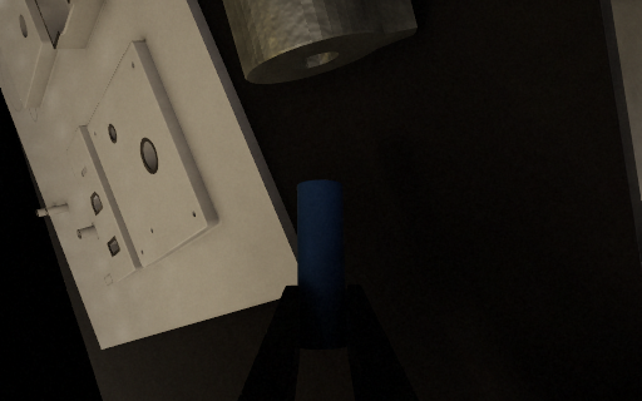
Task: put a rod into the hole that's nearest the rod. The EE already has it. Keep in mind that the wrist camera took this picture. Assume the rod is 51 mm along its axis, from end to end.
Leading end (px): (319, 182)
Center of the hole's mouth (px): (315, 61)
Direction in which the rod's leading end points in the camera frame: [-0.02, -0.98, 0.20]
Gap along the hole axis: 37 mm
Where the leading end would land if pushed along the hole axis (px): (288, 68)
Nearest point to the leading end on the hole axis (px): (346, 174)
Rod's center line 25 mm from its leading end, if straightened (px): (340, 256)
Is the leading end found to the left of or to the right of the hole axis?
Left
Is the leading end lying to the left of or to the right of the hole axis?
Left
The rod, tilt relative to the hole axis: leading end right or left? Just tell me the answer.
Right
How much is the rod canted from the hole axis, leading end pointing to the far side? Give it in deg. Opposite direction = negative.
17
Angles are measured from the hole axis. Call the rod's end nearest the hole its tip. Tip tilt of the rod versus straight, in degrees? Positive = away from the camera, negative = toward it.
+17°
